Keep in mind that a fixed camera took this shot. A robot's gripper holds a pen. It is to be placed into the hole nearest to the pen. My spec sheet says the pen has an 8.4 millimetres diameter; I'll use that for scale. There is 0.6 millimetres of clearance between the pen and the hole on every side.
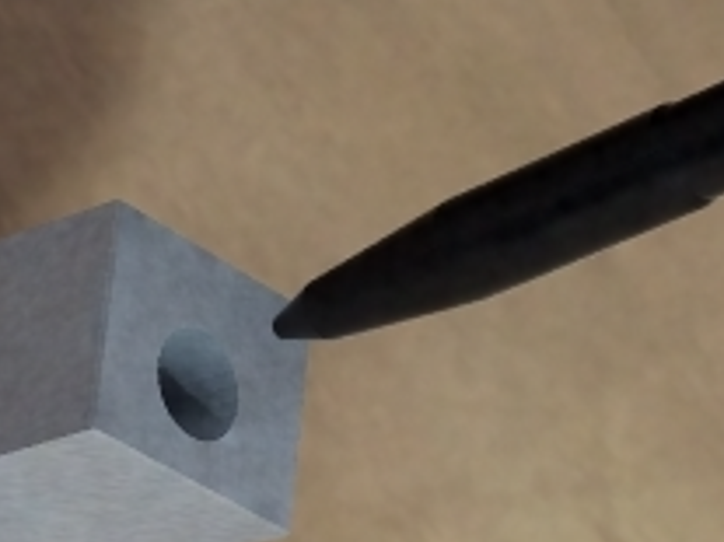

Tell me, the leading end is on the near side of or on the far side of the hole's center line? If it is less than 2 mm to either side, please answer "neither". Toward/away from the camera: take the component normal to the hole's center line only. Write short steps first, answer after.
Leading end at (278, 329), hole at (198, 384)
Gap along the axis ≈ 9.7 mm
Pushed straight in, it lands at (189, 356)
Its miss has a component of 0.8 px to the near side
Scale that way ≈ 7.92 px/mm
Offset = 0.8 / 7.92 = 0.1 mm
=> neither
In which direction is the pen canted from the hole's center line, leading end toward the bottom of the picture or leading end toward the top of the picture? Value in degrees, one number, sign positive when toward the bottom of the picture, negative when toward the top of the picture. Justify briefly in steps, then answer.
Leading end at (278, 329)
30 mm back along its center line: (570, 204)
If it were straight, that would be at (579, 238)
The difference has a component of 34.9 px toward the top of the picture
At about 13.39 px/mm, that's 34.9 / 13.39 = 2.6 mm
Its tail end leans asin(2.6 / 30) = 5° that way, so its leading end points toward the bottom of the picture
=> 5
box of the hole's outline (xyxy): [157, 326, 238, 441]
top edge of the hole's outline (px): (181, 327)
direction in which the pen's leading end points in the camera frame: [-0.72, 0.33, 0.61]
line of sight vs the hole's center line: 50°
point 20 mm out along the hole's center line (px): (387, 328)
